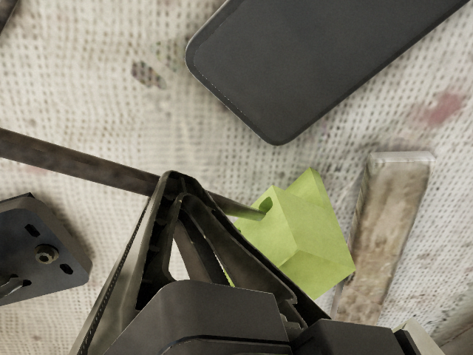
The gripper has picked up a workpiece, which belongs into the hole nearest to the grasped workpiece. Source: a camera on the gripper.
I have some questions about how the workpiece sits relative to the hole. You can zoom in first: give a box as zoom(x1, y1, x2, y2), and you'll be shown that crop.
zoom(200, 170, 300, 270)
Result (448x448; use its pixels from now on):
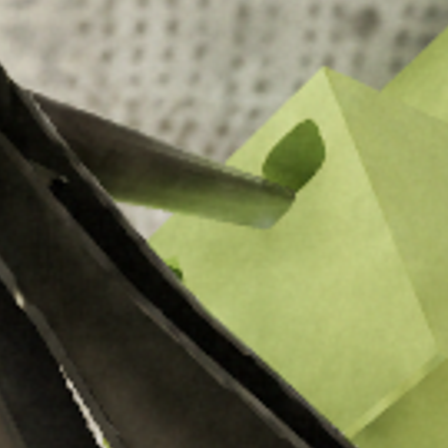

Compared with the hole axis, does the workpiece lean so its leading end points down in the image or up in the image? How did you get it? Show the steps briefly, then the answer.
Leading end at [279, 209]
20 mm back along its center line: [114, 163]
If it were straight, that would be at [121, 148]
The difference has a component of 16.7 px down in the image
At about 11.01 px/mm, that's 16.7 / 11.01 = 1.5 mm
Its tail end leans asin(1.5 / 20) = 4° that way, so its leading end points up in the image
Answer: up

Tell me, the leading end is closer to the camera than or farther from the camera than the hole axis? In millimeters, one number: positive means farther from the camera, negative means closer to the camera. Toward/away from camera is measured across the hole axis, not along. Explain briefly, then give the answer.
Leading end at [279, 209], hole at [293, 161]
Gap along the axis ≈ 2.5 mm
Pushed straight in, it lands at [297, 217]
Its miss has a component of 24.3 px closer to the camera
Scale that way ≈ 6.5 px/mm
Offset = 24.3 / 6.5 = 3.7 mm
Answer: -3.7

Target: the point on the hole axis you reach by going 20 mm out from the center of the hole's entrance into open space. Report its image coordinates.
[140, 98]

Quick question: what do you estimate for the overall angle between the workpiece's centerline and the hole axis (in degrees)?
4°
